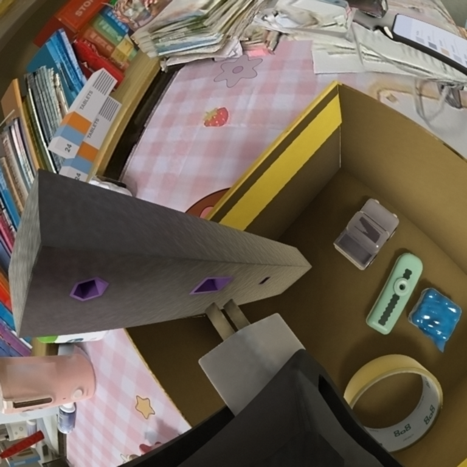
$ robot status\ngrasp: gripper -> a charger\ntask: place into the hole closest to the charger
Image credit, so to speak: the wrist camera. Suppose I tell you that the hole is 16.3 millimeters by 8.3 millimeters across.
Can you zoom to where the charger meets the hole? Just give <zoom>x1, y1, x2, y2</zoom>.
<zoom>160, 260, 300, 400</zoom>
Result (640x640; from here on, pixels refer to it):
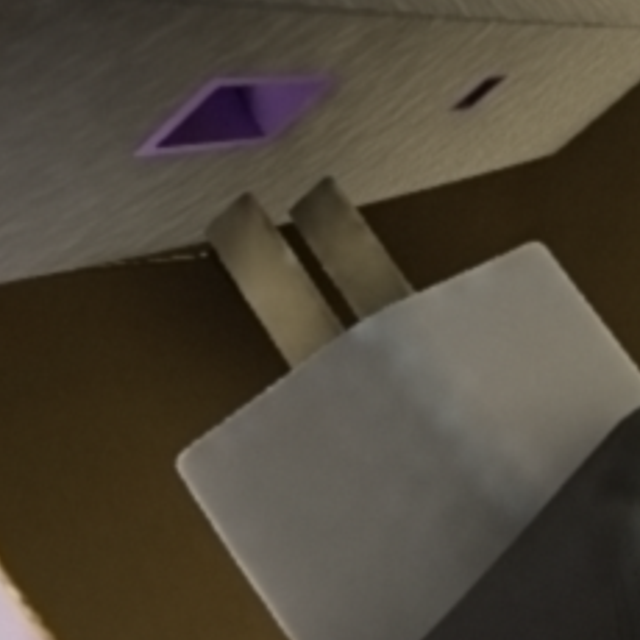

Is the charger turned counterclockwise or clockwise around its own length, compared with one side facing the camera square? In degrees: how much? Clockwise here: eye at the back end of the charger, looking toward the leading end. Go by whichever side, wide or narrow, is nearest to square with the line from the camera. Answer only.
counterclockwise, 33.9°

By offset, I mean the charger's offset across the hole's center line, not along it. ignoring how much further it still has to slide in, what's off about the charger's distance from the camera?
it's too far

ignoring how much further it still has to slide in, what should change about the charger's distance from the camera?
make it closer

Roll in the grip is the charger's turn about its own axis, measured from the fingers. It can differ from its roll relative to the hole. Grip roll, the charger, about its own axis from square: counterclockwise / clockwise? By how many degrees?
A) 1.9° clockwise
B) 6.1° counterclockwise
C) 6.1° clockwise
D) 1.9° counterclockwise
B

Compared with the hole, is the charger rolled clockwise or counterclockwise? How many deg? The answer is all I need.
counterclockwise, 2.6°

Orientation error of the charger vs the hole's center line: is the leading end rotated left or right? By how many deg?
left, 0.3°
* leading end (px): [269, 201]
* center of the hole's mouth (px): [244, 113]
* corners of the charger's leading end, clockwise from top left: [200, 230], [243, 191], [333, 173], [292, 209]
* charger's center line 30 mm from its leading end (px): [461, 478]
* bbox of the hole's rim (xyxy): [152, 81, 327, 148]
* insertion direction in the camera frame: [-0.55, -0.72, 0.43]
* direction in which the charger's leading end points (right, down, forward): [-0.55, -0.71, 0.44]
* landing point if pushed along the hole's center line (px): [241, 156]
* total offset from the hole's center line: 10.4 mm
